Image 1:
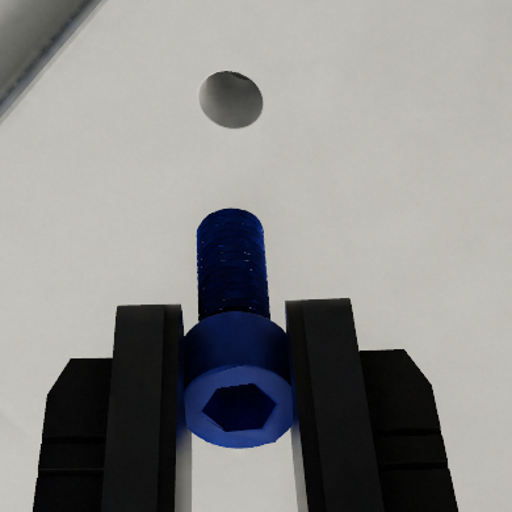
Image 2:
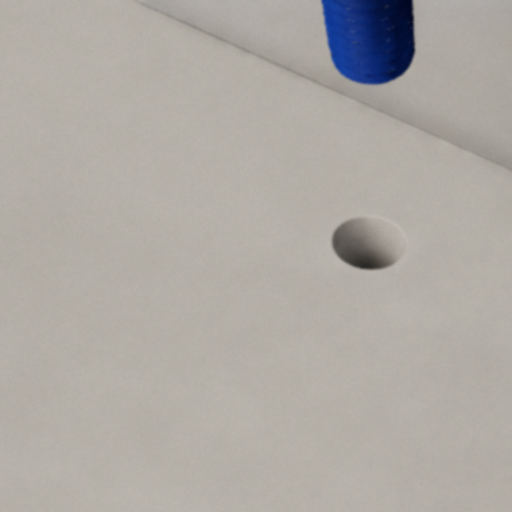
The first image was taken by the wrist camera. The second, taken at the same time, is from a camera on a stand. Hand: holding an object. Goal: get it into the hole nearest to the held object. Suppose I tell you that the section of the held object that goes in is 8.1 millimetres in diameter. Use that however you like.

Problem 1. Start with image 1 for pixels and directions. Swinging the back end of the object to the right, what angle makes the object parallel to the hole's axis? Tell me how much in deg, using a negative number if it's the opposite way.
-14
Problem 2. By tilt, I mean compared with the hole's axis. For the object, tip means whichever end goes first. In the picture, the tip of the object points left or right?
left
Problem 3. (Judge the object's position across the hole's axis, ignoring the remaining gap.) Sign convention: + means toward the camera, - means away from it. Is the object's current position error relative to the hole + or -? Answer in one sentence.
The error is +.
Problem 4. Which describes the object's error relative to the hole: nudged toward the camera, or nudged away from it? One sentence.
It's nudged toward the camera.
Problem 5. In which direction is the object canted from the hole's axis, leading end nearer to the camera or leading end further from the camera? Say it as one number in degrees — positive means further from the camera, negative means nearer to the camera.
-1
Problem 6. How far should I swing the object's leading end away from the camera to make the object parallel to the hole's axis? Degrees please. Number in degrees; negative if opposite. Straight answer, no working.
1
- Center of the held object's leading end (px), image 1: (229, 231)
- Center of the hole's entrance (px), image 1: (230, 100)
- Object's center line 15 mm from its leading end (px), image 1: (234, 319)
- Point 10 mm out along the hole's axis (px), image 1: (216, 137)
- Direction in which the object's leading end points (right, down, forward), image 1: [0.05, -0.51, 0.86]
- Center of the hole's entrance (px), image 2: (369, 241)
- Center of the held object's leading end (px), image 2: (372, 50)
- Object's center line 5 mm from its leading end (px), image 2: (368, 9)
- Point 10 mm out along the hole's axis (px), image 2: (368, 178)
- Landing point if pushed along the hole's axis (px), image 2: (375, 277)
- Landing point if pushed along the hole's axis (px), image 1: (272, 105)
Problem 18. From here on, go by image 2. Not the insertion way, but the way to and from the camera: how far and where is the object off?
5.9 mm too close to the camera
